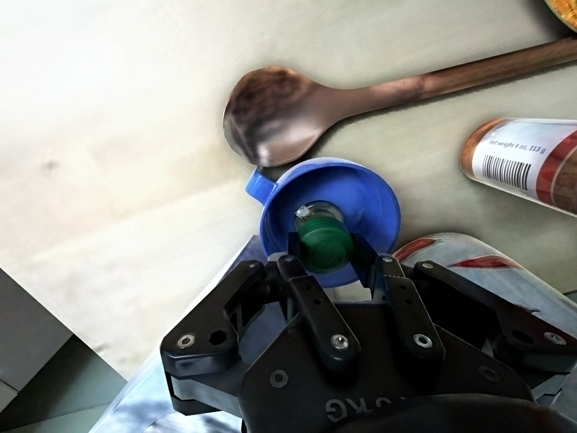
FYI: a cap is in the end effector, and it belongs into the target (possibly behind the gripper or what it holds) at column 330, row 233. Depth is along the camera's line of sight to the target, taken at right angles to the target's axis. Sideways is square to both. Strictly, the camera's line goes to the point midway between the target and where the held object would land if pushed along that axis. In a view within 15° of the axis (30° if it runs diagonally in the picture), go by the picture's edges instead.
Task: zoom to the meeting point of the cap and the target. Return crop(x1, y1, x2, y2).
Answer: crop(100, 70, 400, 370)
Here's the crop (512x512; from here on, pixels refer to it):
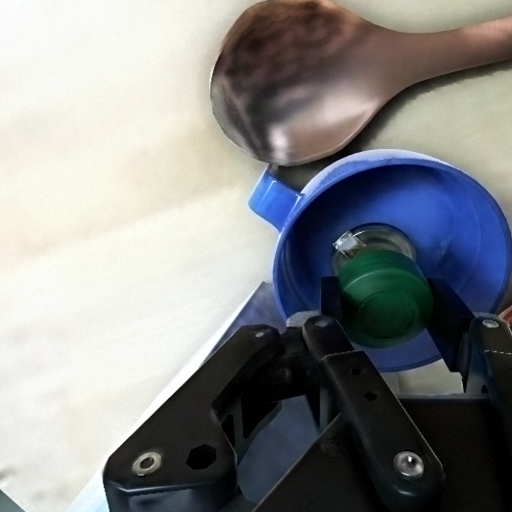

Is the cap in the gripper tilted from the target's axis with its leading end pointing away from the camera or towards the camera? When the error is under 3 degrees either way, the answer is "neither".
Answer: Towards

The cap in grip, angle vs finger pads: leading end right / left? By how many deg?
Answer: 0.5 degrees left

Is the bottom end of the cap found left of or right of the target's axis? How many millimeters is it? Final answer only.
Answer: 8 mm left

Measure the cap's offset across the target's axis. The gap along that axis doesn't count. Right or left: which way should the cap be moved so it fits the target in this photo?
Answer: right
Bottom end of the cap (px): [378, 289]
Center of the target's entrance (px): [393, 279]
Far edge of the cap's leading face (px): [391, 321]
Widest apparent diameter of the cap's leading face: 91 px
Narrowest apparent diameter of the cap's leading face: 74 px
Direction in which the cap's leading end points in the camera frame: [-0.03, -0.49, 0.87]
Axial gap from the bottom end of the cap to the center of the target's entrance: 3 mm
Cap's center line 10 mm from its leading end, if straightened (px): [382, 301]
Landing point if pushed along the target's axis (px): [377, 285]
